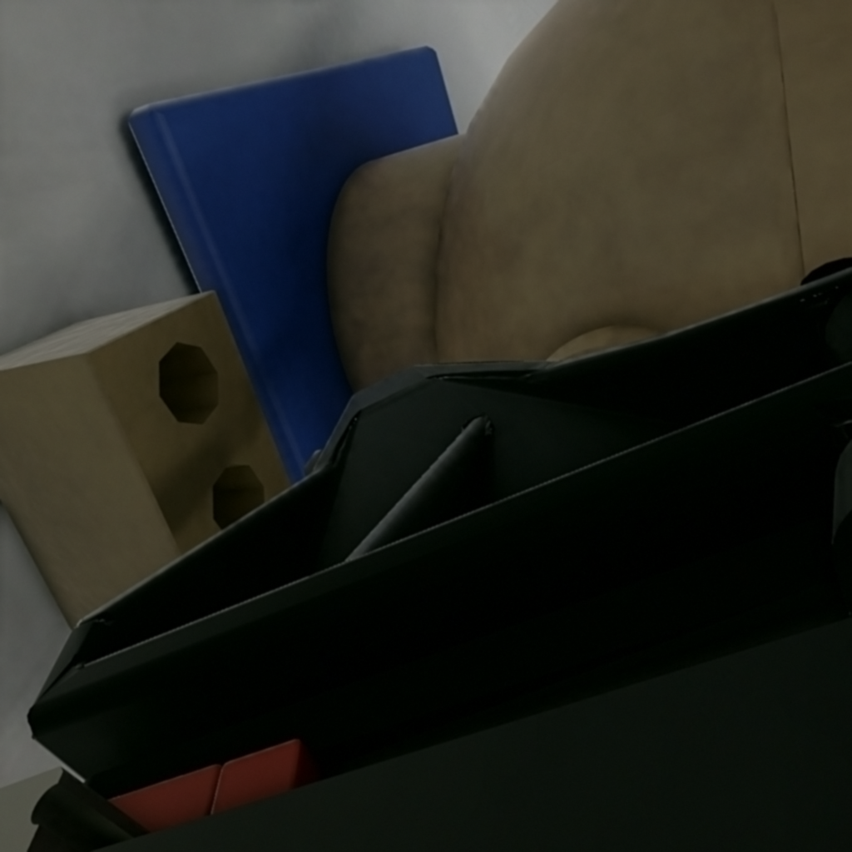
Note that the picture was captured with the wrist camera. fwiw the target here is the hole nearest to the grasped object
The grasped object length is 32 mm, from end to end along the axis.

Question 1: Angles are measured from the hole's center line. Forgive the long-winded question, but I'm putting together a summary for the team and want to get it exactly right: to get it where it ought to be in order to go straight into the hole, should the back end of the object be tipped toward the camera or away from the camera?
Away
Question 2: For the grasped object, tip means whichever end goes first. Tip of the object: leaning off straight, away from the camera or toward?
Away
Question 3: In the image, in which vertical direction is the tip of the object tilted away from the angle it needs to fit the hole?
Down
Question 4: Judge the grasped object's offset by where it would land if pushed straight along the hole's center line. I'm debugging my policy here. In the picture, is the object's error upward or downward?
Upward
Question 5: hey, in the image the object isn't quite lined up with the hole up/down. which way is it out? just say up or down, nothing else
up
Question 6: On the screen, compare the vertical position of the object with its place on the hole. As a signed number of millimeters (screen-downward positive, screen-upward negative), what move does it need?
+4.3 mm
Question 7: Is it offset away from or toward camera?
Away
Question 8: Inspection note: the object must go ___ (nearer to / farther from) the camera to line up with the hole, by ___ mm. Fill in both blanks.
Nearer to, 4.1 mm
